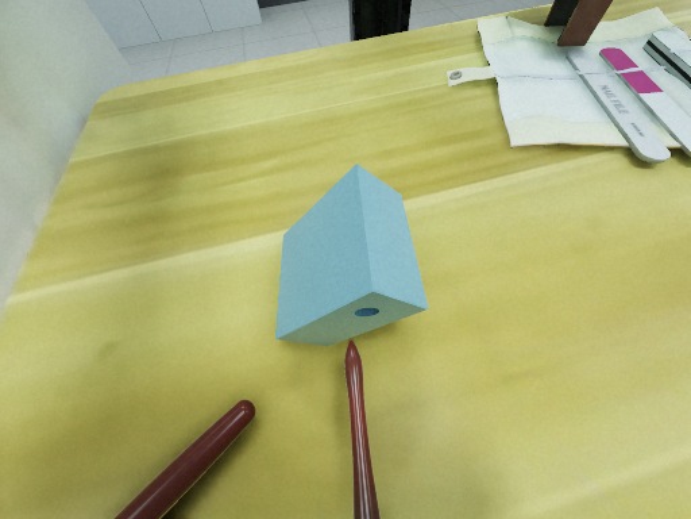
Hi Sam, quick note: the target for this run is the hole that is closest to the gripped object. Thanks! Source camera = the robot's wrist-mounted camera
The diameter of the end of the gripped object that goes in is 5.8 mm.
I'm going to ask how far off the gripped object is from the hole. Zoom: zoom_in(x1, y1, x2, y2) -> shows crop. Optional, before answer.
zoom_in(240, 240, 430, 430)
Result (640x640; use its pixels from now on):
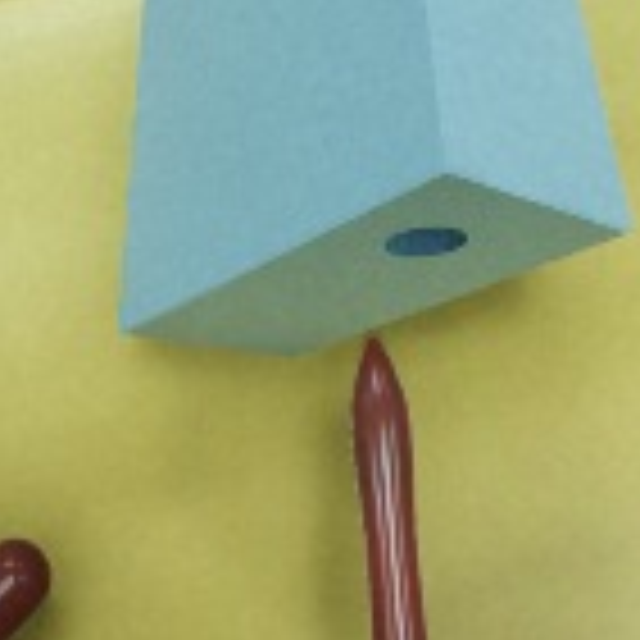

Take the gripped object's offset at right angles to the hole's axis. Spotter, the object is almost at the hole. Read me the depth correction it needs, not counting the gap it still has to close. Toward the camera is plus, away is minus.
-9.6 mm
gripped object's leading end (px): (372, 335)
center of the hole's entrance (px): (425, 242)
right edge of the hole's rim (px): (468, 239)
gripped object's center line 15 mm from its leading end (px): (388, 506)
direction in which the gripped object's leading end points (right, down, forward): [-0.08, -0.86, 0.50]
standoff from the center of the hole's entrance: 12.3 mm
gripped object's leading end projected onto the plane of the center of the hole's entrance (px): (363, 216)
